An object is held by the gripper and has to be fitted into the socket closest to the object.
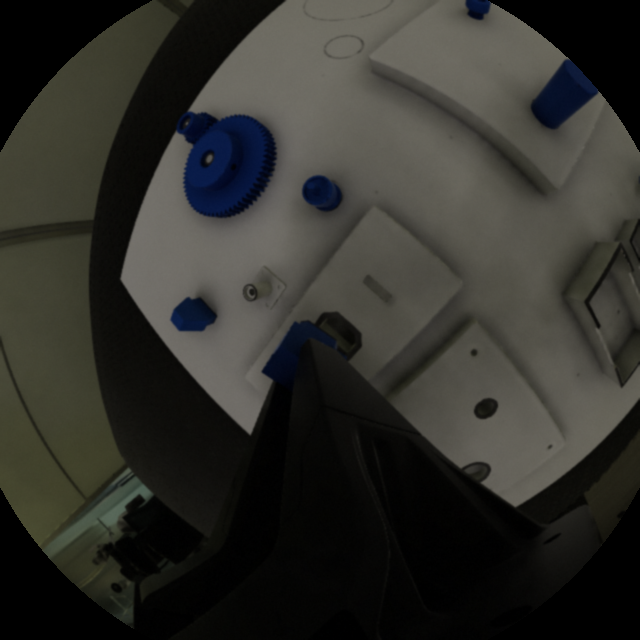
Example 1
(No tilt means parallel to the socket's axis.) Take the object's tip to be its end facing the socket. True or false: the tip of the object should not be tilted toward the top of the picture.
True
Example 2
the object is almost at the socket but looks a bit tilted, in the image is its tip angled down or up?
its tip is angled up.
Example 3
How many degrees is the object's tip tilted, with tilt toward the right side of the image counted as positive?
-10°
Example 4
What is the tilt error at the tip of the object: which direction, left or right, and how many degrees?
Left, 10°
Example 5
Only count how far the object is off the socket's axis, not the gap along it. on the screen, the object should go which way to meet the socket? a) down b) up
a
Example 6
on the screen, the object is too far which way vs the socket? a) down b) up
b
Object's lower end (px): (316, 337)
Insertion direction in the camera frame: [0.33, -0.25, 0.91]
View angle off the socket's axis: 23°
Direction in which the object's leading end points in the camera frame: [0.16, -0.40, 0.90]
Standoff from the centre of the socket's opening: 22.4 mm
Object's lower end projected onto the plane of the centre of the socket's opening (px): (333, 322)
